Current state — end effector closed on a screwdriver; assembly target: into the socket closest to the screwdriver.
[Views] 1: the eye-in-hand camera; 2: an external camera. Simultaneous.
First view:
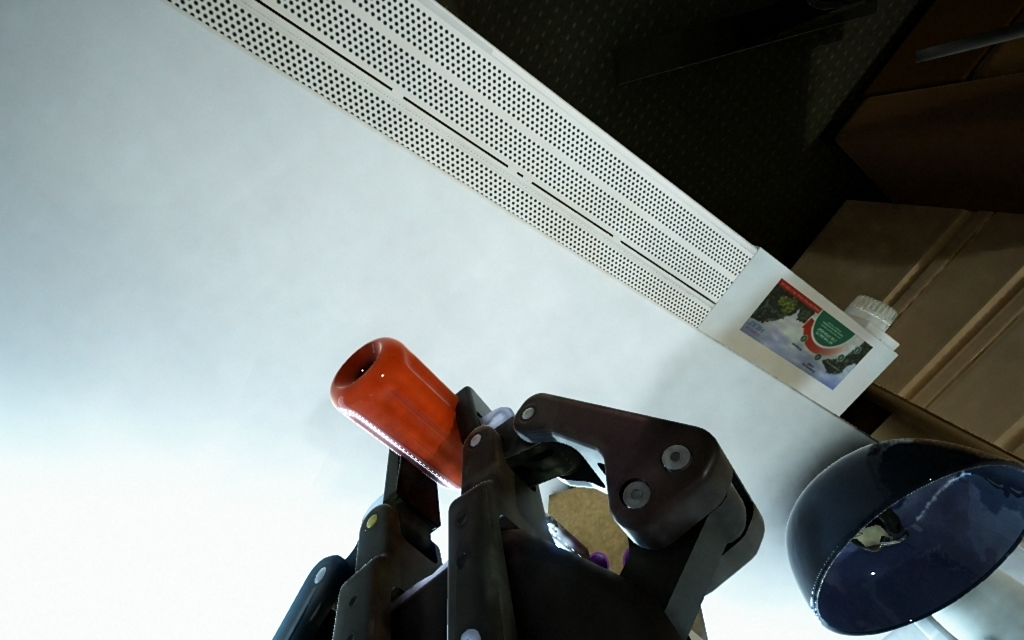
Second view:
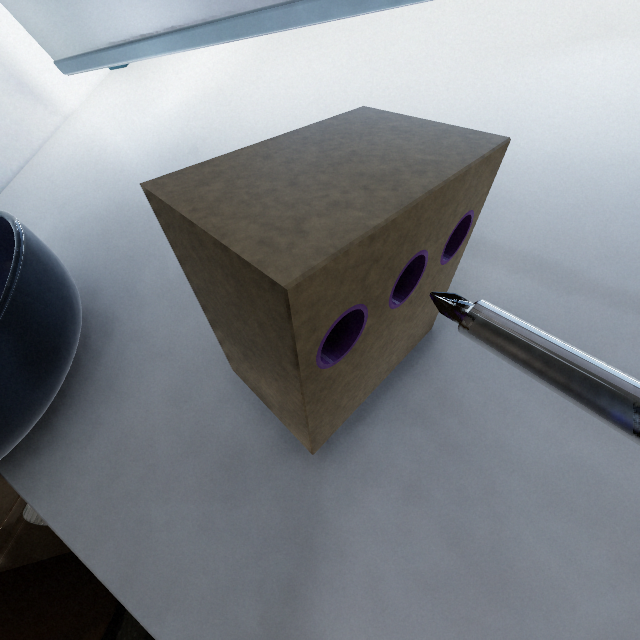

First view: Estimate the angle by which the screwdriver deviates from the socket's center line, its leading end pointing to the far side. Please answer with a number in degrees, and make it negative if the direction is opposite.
9
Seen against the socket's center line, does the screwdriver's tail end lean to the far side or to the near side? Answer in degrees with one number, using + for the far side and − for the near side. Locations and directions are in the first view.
-9
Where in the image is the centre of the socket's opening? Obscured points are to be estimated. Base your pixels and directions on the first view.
[596, 567]
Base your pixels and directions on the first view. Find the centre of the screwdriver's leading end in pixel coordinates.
[589, 561]
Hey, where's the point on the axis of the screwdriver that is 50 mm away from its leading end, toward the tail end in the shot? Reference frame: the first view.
[550, 528]
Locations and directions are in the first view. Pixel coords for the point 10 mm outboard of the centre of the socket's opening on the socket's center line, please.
[587, 560]
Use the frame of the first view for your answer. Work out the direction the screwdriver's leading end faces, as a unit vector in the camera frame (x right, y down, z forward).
[0.52, 0.68, 0.51]
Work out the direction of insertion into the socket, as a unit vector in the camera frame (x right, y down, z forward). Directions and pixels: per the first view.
[0.62, 0.68, 0.39]
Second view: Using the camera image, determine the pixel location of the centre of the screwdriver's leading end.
[430, 293]
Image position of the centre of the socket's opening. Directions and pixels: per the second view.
[408, 280]
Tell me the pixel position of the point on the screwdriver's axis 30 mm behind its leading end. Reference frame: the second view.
[557, 365]
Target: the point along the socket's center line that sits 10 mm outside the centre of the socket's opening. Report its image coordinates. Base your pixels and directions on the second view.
[443, 298]
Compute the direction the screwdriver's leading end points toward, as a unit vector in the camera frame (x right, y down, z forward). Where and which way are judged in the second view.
[-0.60, -0.53, 0.60]
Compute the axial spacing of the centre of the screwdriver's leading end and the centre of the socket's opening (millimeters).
6.5 mm
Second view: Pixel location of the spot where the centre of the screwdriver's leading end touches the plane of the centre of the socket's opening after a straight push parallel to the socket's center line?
[409, 282]
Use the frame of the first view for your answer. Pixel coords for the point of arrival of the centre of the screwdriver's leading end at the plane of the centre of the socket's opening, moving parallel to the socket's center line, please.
[595, 566]
